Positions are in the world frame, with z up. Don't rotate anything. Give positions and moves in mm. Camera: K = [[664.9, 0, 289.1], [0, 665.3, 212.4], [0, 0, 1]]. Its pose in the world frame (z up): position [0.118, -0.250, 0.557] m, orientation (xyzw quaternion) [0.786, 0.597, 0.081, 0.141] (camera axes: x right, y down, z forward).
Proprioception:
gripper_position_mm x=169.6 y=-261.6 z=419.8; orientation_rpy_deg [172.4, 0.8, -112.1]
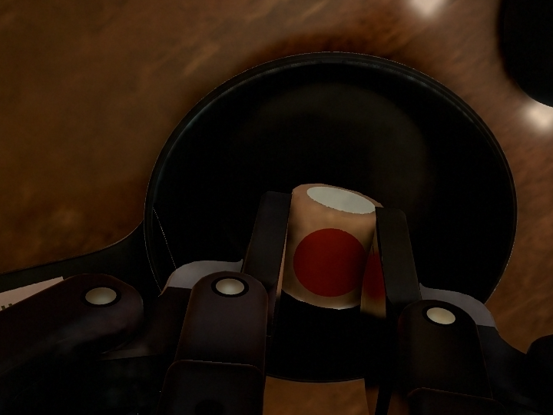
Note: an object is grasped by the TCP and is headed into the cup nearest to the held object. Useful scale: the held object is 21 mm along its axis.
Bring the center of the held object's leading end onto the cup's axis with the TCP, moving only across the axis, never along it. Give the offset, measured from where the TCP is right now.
x=0.7 y=-0.3 z=0.0
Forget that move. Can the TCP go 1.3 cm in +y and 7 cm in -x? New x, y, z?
x=99.6 y=-248.6 z=419.8
